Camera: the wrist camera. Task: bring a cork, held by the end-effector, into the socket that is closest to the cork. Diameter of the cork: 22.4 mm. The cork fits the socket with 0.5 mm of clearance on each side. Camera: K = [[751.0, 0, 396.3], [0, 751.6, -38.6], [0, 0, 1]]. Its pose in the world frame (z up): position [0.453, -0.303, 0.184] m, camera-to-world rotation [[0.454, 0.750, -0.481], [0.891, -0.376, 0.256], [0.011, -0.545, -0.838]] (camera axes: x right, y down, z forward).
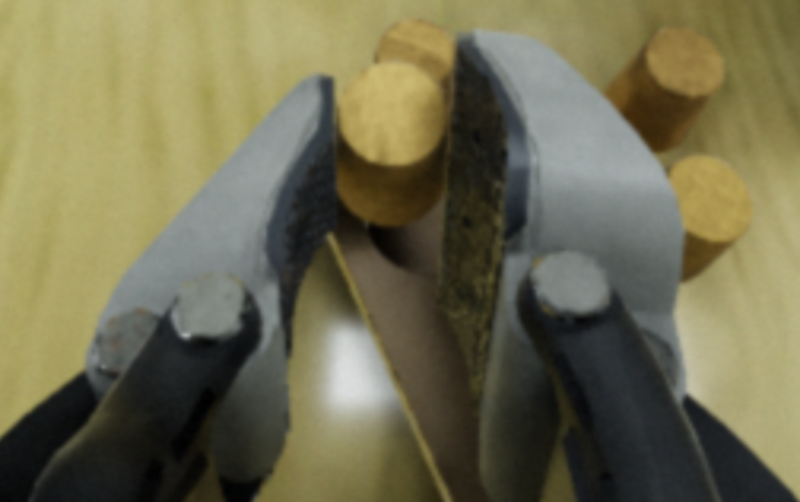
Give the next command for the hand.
Shift the cork 7 mm right and 5 mm to the near side. Then guide it straight in.
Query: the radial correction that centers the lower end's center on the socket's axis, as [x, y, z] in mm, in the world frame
[7.7, 3.4, 0.0]
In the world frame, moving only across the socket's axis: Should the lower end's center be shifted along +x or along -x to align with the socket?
+x
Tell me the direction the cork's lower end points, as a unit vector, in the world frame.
[-0.02, 0.00, -1.00]
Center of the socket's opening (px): (422, 211)
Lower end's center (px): (390, 167)
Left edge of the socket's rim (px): (364, 206)
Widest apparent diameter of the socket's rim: 119 px
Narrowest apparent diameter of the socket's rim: 115 px
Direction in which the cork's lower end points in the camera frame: [-0.02, 0.53, 0.85]
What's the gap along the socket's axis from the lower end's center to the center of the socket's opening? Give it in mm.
Can't tell exactly when looking along the axis: roughly 5 to 22 mm. A side view would help.
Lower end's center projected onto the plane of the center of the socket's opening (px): (390, 185)
